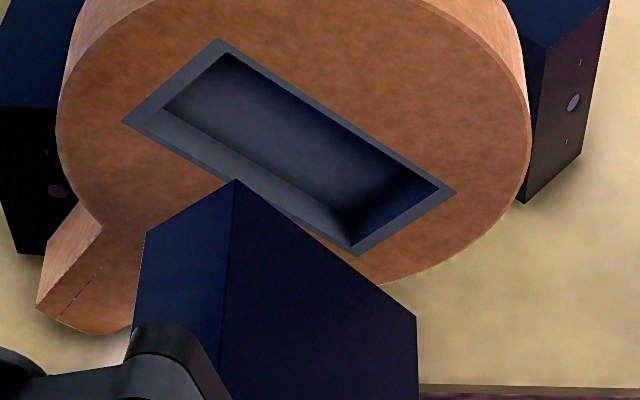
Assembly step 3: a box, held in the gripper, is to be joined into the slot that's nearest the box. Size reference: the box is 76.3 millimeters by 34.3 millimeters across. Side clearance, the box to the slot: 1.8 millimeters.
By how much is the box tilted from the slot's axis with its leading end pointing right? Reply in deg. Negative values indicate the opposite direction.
1

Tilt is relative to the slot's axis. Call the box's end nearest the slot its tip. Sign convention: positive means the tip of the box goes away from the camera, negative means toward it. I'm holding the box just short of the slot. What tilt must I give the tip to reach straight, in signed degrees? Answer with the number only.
-2

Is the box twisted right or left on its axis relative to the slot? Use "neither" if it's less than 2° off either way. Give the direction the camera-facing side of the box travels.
right

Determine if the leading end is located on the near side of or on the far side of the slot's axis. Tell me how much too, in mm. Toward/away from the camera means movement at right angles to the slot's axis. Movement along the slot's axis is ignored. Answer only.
far side, 18.7 mm

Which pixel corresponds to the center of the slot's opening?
(293, 157)

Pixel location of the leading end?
(285, 275)

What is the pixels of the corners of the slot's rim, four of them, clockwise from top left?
(139, 125), (226, 51), (440, 188), (350, 247)

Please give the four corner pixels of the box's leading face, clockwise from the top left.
(144, 232), (236, 176), (417, 316), (327, 359)

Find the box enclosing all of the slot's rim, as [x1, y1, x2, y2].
[139, 51, 440, 247]

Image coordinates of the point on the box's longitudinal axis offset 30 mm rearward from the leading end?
(281, 363)

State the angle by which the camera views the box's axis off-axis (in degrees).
51°

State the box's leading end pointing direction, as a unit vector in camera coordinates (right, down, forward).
[0.02, -0.74, 0.67]

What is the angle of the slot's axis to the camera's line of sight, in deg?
48°

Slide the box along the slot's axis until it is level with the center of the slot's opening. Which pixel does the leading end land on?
(288, 200)

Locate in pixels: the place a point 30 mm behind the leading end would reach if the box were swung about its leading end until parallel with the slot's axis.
(282, 366)

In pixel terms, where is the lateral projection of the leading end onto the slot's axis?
(291, 234)
